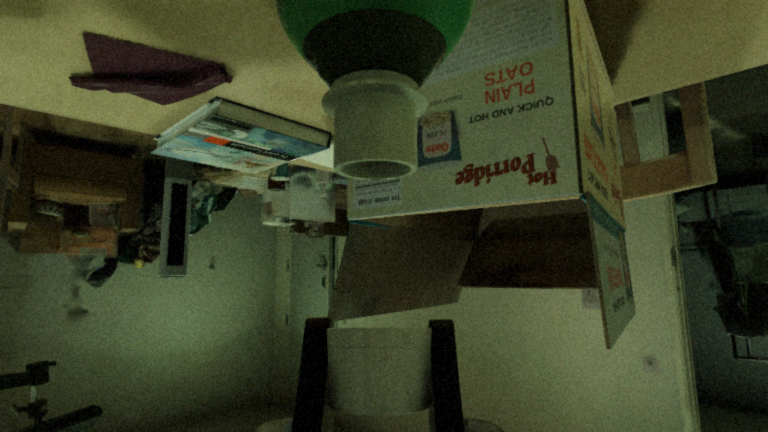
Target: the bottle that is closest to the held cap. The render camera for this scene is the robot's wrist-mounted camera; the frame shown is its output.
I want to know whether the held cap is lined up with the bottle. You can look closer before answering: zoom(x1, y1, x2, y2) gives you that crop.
zoom(190, 32, 590, 432)
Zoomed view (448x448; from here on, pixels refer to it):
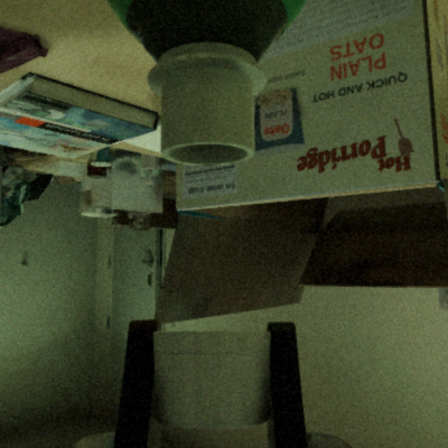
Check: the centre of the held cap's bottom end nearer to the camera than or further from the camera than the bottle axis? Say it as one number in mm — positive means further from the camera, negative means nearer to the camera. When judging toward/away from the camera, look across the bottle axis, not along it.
3.2
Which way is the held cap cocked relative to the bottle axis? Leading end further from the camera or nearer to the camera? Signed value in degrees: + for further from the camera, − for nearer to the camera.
7.3
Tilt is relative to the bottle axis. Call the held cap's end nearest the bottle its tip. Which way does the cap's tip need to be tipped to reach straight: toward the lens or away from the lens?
Toward the lens, by 7.3°.
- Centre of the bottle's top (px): (207, 155)
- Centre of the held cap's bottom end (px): (212, 331)
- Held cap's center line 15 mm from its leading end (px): (212, 392)
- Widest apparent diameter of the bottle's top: 94 px
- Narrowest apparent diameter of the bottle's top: 24 px
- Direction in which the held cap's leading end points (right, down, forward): [0.00, -0.96, 0.26]
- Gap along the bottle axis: 46.3 mm
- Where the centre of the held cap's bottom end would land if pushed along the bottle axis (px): (210, 158)
